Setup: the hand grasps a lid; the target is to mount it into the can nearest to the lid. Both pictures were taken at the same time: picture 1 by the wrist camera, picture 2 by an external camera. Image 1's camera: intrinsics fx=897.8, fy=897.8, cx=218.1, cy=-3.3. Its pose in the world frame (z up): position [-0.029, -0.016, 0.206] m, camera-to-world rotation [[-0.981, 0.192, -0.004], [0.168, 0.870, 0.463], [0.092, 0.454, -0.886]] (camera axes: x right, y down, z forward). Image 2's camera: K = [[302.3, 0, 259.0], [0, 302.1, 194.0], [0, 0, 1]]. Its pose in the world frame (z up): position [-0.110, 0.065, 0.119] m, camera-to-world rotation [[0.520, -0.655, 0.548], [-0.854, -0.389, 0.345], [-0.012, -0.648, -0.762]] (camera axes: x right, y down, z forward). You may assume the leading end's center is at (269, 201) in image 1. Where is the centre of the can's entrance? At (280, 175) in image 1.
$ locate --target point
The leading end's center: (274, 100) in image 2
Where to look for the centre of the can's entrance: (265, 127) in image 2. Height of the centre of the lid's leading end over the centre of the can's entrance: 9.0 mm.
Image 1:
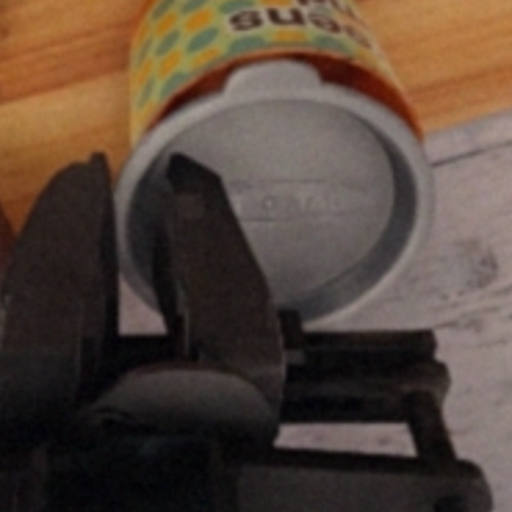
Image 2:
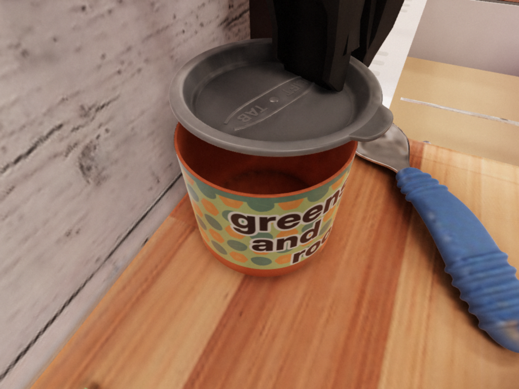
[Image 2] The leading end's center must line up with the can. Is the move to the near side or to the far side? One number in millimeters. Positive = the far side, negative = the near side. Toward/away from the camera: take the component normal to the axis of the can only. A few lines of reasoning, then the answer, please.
Image 2: leading end at (274, 100), can at (265, 127)
Image 1: leading end at (269, 201), can at (280, 175)
Let g be the gap along the axis, d the offset away from image 2's camera, and s the offset to the right in image 2
s ≈ 2.8 mm
In image 2 it looks 8.6 mm out along the axis: 0.8 g + 0.6 d - 0.01 s = 8.6
In image 1 it looks -3.5 mm across the axis (right is positive): -0.89 d - 0.45 s = -3.5
Solving: g = 8.9 mm, d = 2.5 mm
Answer: -2.5
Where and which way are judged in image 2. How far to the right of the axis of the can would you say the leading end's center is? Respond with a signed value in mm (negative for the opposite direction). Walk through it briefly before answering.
Leading end at (274, 100), can at (265, 127)
Gap along the axis ≈ 9.0 mm
Pushed straight in, it lands at (273, 123)
Its miss has a component of 8.0 px right
Scale that way ≈ 2.85 px/mm
Offset = 8.0 / 2.85 = 2.8 mm
Answer: 2.8
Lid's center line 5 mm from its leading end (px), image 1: (272, 218)
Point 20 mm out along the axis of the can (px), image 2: (265, 72)
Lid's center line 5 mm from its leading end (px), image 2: (274, 87)
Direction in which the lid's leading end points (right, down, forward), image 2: [0.00, 0.65, 0.76]
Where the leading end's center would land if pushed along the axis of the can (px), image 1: (263, 174)
